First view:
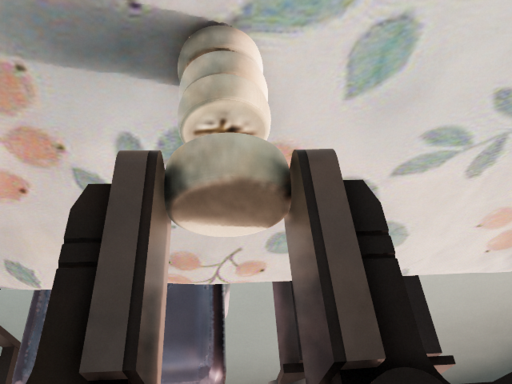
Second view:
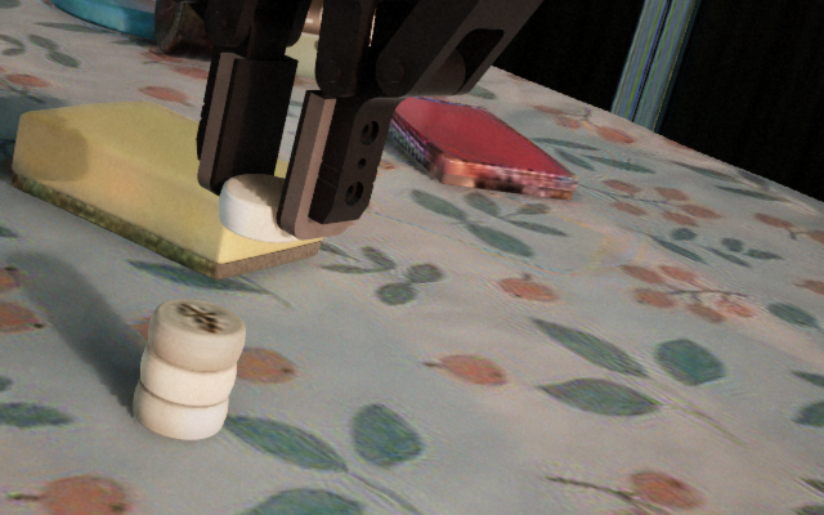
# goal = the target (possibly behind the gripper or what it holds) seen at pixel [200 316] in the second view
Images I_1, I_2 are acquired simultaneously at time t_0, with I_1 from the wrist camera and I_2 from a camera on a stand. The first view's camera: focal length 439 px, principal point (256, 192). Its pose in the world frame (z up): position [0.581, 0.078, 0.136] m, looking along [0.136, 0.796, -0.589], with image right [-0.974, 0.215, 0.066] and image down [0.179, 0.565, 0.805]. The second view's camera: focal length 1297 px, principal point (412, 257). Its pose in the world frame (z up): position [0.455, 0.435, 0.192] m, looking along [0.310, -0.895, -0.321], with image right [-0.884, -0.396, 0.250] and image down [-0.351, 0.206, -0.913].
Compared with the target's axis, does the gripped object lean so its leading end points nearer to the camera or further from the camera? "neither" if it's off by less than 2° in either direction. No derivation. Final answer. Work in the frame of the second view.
further
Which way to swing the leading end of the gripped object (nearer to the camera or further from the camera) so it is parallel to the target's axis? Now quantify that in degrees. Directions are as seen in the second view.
nearer, 4°
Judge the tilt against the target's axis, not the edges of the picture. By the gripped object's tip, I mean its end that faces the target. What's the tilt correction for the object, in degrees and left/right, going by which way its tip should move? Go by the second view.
3° left
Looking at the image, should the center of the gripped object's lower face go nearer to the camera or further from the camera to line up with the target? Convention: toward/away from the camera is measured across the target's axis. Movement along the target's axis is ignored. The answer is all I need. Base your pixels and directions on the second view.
nearer
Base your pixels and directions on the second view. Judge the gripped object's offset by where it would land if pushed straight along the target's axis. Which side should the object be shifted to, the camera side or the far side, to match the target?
The camera side, 11.5 mm.
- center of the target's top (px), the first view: (224, 133)
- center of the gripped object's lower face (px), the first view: (227, 167)
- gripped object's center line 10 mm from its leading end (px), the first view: (228, 211)
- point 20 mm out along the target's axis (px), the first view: (226, 195)
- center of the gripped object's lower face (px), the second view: (263, 225)
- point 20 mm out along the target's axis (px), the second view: (216, 246)
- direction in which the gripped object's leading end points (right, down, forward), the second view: [-0.19, 0.90, 0.40]
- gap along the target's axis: 24.3 mm
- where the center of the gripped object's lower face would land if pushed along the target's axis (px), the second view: (244, 308)
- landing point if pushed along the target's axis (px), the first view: (224, 86)
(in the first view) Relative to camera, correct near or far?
Far
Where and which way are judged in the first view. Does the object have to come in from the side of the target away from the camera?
No
